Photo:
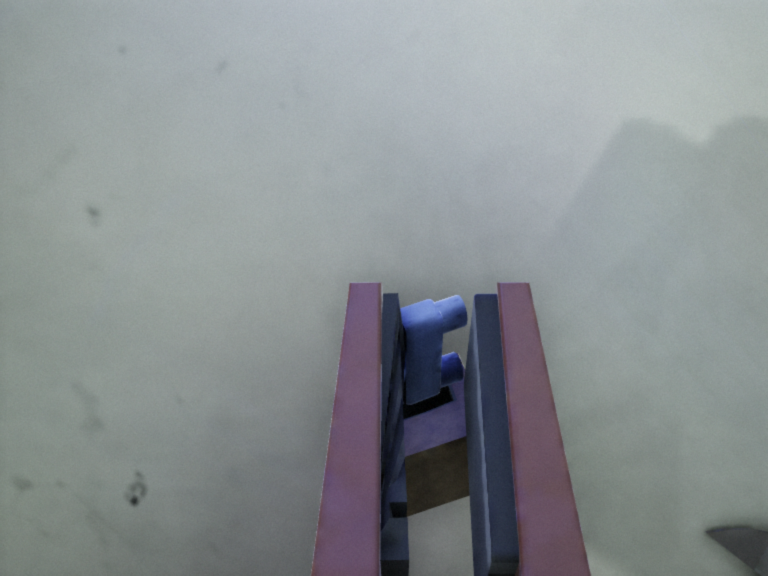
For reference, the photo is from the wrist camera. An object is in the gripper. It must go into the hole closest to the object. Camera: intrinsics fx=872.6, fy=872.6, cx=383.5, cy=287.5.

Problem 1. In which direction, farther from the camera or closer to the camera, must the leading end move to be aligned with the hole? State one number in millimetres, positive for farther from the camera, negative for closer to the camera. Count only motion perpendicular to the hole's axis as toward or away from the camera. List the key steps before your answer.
Leading end at [429, 388], hole at [420, 399]
Gap along the axis ≈ 9.3 mm
Pushed straight in, it lands at [440, 425]
Its miss has a component of 30.9 px closer to the camera
Scale that way ≈ 4.65 px/mm
Offset = 30.9 / 4.65 = 6.6 mm
Answer: 6.6

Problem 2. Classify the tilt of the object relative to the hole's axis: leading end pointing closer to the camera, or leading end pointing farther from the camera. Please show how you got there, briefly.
Leading end at [429, 388]
10 mm back along its center line: [430, 346]
If it were straight, that would be at [416, 344]
The difference has a component of 4.8 px closer to the camera
At about 4.82 px/mm, that's 4.8 / 4.82 = 1.0 mm
Its back end leans asin(1.0 / 10) = 6° that way, so its leading end points farther from the camera
Answer: Farther

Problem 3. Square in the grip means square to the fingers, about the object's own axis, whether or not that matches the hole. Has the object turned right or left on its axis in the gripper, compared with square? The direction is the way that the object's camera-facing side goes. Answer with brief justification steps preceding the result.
Across its leading end, its midline runs from [400, 398] to [457, 378]
Square in the fingers, that would run from [397, 388] to [460, 388]
So it's rolled about 24° right
Answer: Right

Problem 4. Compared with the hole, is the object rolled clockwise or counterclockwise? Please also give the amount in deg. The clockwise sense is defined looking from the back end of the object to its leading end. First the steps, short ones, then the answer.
Across its leading end, its midline runs from [400, 398] to [457, 378]
Matched to the hole, that would run from [398, 394] to [459, 382]
So it's rolled about 10° counterclockwise
Answer: 10° counterclockwise

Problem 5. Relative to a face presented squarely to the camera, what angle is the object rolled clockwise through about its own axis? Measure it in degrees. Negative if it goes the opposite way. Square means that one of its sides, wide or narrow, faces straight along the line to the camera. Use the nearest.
-27
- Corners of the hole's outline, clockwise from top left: [386, 397], [445, 377], [455, 401], [394, 422]
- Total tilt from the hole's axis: 12°
